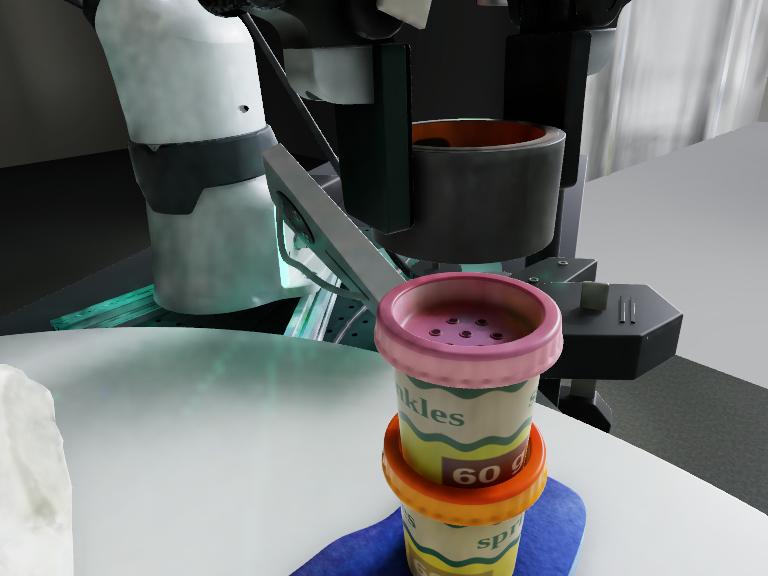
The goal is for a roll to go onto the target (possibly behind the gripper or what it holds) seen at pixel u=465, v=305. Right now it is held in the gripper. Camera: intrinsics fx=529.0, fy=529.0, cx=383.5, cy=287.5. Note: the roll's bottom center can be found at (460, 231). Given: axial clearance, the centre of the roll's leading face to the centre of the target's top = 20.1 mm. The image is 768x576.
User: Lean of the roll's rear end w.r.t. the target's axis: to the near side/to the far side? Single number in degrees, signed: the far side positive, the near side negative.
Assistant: -1
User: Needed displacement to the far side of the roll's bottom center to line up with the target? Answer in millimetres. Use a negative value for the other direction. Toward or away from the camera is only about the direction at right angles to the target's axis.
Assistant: -3.3
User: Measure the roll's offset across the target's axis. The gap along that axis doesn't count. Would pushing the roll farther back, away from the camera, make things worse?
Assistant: Yes
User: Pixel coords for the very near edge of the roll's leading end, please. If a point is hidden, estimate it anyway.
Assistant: (459, 267)
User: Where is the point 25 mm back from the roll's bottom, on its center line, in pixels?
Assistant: (463, 133)
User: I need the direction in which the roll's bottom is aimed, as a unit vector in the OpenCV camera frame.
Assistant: [0.04, 0.90, 0.44]
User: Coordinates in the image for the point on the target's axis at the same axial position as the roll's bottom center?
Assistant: (466, 235)
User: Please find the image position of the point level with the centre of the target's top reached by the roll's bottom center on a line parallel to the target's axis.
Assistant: (460, 299)
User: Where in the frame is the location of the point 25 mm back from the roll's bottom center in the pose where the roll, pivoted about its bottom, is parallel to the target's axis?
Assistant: (460, 133)
